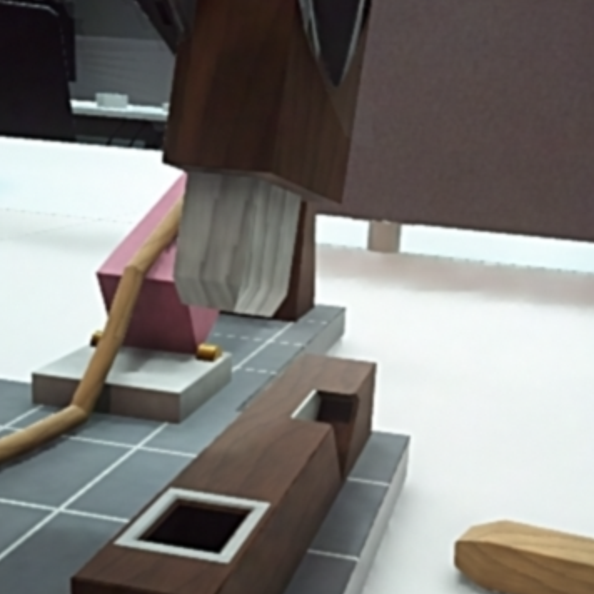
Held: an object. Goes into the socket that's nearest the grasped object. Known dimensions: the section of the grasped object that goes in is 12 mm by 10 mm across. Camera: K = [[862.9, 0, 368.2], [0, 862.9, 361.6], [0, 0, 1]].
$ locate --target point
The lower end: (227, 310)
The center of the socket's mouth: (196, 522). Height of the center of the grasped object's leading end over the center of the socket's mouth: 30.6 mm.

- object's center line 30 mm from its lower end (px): (262, 72)
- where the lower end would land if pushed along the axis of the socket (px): (221, 528)
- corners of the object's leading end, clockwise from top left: (175, 303), (220, 308), (276, 317), (235, 312)
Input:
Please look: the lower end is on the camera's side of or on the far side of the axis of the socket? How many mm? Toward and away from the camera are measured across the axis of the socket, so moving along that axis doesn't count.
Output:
camera's side, 1.9 mm
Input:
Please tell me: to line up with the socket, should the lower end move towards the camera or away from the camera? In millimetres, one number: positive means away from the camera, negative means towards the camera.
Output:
1.9
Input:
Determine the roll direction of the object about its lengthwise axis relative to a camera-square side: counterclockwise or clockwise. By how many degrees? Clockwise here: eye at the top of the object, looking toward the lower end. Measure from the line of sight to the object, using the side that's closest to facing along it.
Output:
clockwise, 31.2 degrees
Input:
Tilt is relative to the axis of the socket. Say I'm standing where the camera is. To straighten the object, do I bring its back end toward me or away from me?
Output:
Toward
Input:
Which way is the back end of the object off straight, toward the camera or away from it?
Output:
Away from the camera, by 12.5°.
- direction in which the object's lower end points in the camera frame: [-0.15, 0.99, 0.05]
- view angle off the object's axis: 89.1 degrees
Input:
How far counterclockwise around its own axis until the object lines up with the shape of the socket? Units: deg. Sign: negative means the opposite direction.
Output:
12.3
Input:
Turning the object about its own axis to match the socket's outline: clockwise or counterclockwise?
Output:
counterclockwise
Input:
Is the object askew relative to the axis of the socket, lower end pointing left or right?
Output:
left
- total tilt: 14.2 degrees
